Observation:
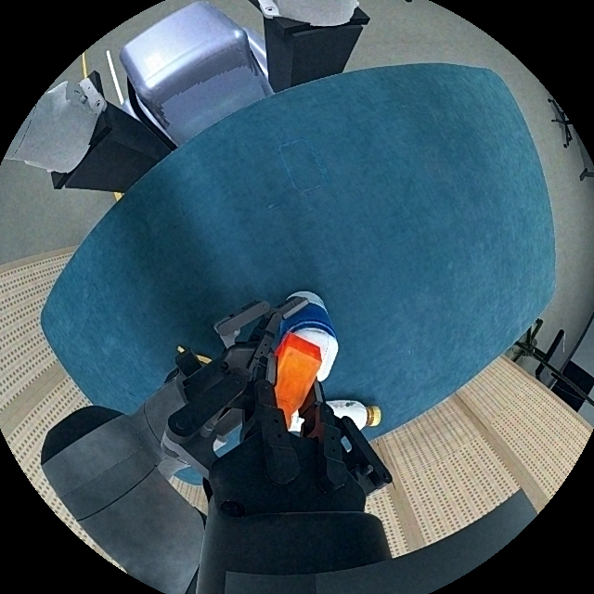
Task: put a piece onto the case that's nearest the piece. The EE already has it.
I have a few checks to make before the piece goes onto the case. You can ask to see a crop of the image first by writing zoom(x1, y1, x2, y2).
zoom(230, 290, 380, 440)
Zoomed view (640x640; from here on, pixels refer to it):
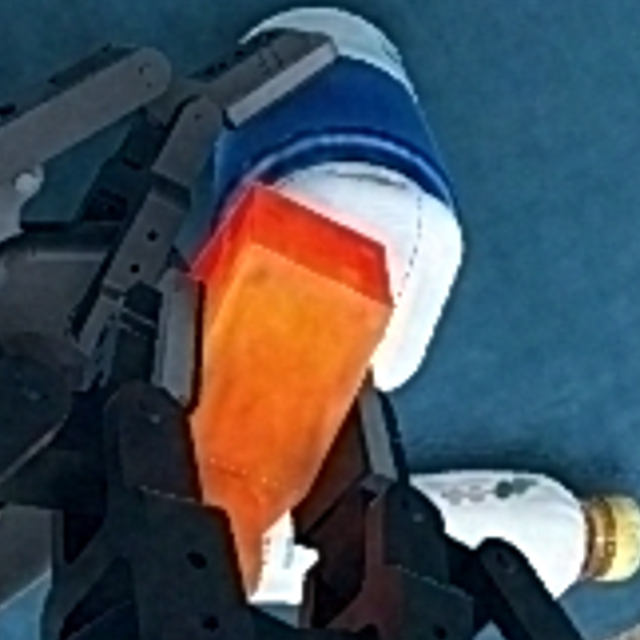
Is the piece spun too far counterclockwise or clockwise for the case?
Clockwise
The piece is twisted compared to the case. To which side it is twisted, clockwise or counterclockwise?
Clockwise
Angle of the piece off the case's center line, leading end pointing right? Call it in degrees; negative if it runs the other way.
3.8
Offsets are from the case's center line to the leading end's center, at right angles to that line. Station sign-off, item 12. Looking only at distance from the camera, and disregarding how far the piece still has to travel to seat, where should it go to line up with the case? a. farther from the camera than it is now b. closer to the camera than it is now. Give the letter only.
a
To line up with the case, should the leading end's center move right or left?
Right
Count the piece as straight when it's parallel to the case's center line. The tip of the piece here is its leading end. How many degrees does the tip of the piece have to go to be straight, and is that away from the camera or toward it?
4.5°, away from the camera
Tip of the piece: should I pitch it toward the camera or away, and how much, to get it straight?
Away, 4.5°
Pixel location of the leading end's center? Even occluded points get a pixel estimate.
(241, 318)
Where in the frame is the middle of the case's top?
(352, 314)
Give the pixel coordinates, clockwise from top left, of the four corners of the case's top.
(301, 222), (454, 249), (397, 394), (255, 374)
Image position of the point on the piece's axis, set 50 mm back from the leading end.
(232, 508)
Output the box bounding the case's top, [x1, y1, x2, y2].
[255, 222, 454, 394]
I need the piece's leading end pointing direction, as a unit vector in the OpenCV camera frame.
[-0.01, -0.39, 0.92]
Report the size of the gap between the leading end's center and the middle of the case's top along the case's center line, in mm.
11 mm
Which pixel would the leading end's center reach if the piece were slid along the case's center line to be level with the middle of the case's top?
(239, 289)
